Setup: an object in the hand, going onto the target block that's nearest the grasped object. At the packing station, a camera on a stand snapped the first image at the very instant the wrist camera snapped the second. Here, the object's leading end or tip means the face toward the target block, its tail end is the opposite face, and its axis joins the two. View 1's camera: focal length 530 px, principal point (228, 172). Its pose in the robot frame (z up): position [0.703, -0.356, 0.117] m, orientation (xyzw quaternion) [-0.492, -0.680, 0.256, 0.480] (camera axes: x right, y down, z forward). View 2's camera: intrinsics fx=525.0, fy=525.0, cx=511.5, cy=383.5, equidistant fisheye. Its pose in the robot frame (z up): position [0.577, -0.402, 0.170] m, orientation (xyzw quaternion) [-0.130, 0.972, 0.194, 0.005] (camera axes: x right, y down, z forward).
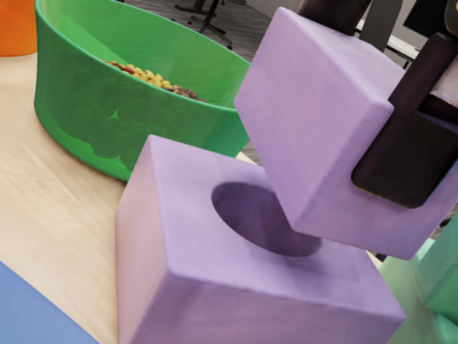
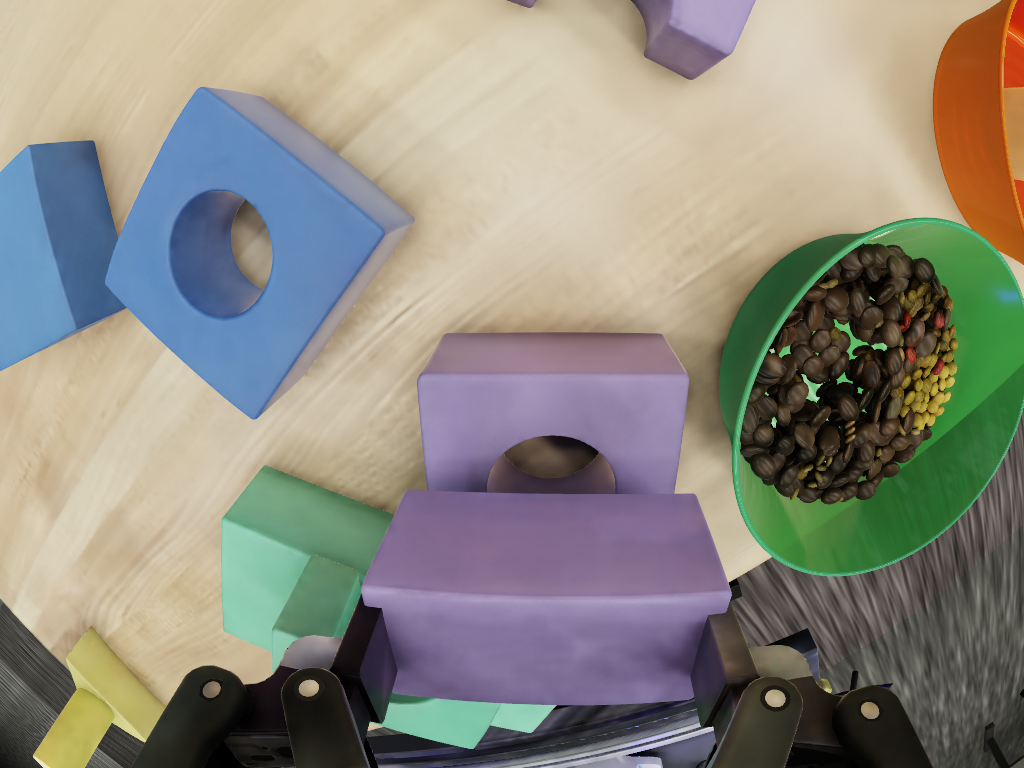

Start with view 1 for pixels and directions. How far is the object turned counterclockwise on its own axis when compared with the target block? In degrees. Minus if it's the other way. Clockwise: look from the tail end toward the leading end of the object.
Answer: 0
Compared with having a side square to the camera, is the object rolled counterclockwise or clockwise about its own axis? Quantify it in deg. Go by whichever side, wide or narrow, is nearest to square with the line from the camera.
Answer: counterclockwise, 32°
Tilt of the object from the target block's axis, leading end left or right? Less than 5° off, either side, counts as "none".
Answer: none
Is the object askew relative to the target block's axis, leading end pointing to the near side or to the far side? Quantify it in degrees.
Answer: far side, 1°
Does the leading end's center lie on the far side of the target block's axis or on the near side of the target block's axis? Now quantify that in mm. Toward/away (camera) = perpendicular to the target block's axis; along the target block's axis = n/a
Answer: far side, 2 mm
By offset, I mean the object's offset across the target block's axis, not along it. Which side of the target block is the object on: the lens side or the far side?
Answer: the far side
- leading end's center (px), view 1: (308, 171)
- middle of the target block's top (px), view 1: (266, 215)
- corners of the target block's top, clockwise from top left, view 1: (148, 130), (323, 183), (411, 321), (168, 271)
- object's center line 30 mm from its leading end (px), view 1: (356, 87)
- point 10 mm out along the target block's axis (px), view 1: (279, 191)
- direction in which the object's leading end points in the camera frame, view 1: [-0.41, 0.81, 0.42]
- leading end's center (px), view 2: (548, 549)
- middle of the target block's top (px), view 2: (551, 493)
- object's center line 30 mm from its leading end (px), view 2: (546, 631)
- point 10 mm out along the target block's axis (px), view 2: (551, 512)
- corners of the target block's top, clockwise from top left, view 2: (413, 373), (692, 374), (659, 583), (437, 581)
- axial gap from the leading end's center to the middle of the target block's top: 20 mm
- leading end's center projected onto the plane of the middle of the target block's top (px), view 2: (549, 507)
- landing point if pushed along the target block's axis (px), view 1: (280, 220)
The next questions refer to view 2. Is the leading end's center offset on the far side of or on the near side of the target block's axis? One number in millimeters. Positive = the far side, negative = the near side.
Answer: 5
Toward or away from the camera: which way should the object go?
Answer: Toward the camera
